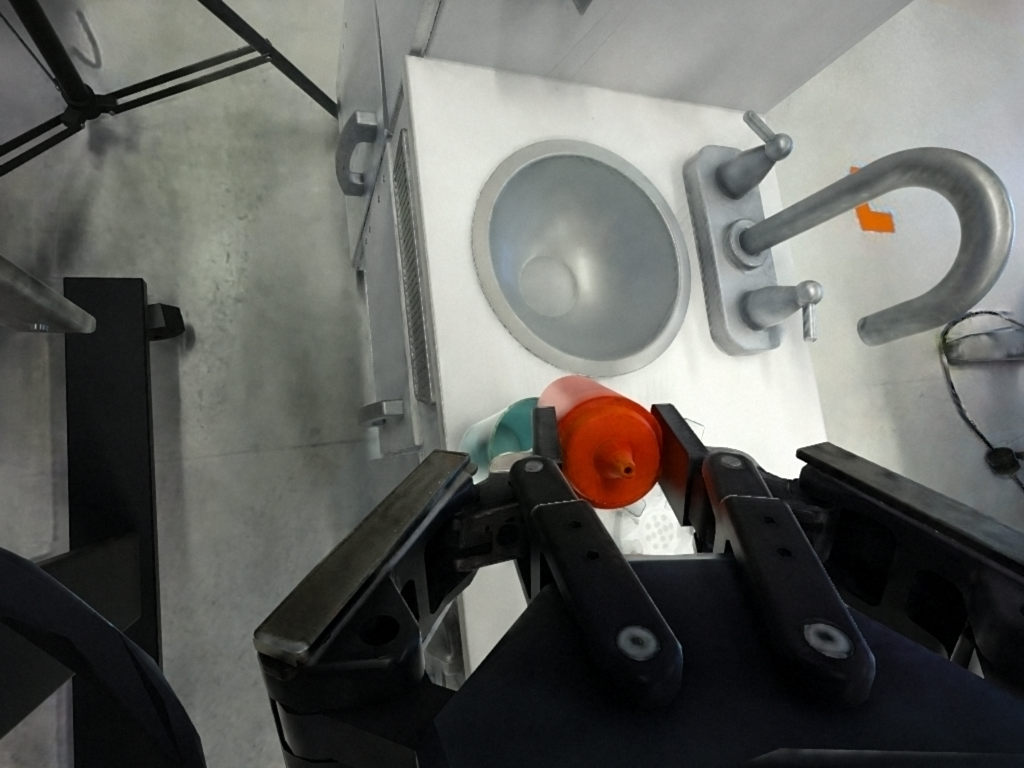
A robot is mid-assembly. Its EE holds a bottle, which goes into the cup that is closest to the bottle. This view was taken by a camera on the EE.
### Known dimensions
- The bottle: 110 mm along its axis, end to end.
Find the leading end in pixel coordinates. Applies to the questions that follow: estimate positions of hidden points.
(573, 412)
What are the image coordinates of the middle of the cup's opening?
(539, 447)
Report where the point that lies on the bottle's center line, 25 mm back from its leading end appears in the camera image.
(580, 421)
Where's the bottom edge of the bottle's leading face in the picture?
(579, 447)
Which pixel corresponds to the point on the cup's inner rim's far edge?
(581, 440)
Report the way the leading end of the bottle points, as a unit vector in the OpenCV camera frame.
[-0.01, -0.10, 1.00]
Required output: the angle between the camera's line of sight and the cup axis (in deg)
25
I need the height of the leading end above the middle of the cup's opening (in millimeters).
8.5
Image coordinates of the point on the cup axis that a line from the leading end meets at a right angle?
(547, 447)
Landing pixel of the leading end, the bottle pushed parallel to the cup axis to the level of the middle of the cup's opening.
(564, 413)
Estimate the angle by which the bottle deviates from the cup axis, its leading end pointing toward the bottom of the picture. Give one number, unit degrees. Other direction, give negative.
-11
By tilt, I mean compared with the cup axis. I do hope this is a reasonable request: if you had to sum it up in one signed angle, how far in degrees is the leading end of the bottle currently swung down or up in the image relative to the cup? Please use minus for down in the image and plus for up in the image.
+11°
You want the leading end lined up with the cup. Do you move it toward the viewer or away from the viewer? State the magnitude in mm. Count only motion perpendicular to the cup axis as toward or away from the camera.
16.1 mm toward
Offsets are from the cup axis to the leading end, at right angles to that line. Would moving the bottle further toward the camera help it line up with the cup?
Yes
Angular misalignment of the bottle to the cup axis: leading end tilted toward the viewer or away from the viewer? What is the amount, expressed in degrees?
23 degrees away
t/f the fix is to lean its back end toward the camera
false
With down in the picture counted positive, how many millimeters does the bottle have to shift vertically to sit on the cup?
13.6 mm
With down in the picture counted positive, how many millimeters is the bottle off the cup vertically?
-13.6 mm
